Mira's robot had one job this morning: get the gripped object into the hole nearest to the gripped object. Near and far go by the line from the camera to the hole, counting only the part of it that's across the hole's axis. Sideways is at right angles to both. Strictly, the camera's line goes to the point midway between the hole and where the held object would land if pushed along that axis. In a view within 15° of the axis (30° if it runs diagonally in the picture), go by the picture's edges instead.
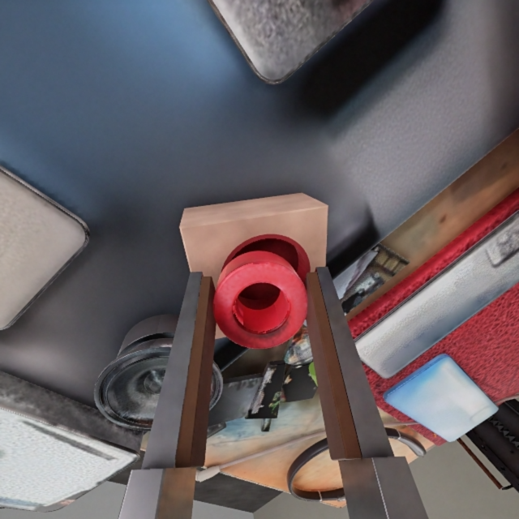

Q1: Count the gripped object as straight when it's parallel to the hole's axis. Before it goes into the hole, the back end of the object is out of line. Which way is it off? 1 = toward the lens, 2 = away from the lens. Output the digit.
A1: 1

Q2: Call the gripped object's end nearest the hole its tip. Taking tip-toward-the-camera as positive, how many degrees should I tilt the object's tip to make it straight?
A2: 12 degrees
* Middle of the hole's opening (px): (266, 277)
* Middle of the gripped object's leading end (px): (258, 289)
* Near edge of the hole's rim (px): (252, 242)
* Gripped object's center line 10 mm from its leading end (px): (260, 301)
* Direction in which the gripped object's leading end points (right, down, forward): [-0.07, -0.27, 0.96]
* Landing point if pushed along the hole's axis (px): (254, 280)
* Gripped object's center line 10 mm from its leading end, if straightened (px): (264, 305)
